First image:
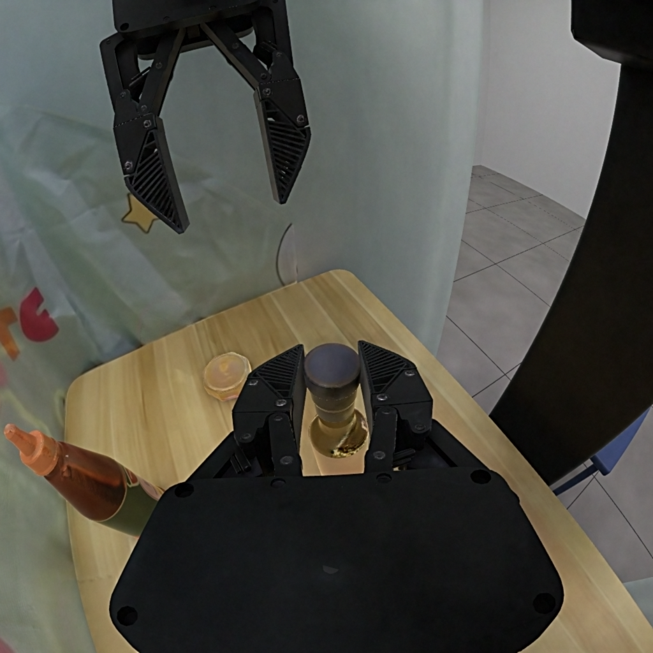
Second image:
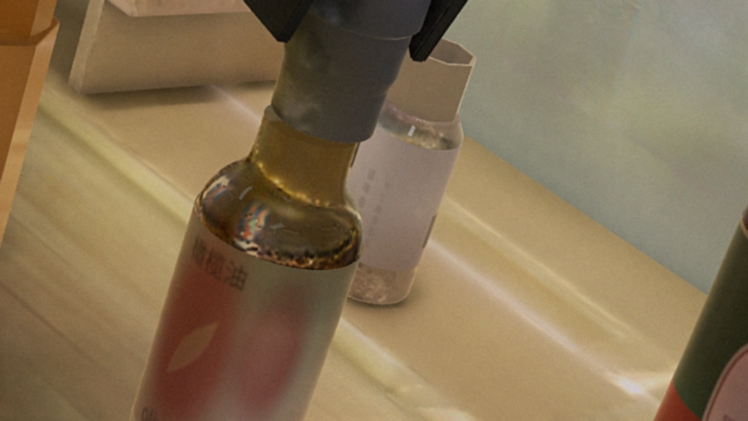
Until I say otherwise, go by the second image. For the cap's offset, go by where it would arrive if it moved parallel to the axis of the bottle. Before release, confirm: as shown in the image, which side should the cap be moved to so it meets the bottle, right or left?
Left
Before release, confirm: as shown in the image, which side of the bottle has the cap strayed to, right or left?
Right
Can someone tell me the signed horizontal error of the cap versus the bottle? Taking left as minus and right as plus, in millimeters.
+2 mm
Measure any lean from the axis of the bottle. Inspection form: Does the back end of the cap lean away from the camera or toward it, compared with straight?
The back end leans 1.8° toward the camera.
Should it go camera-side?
No.
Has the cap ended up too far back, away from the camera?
No
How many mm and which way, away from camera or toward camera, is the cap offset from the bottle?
2 mm toward the camera.
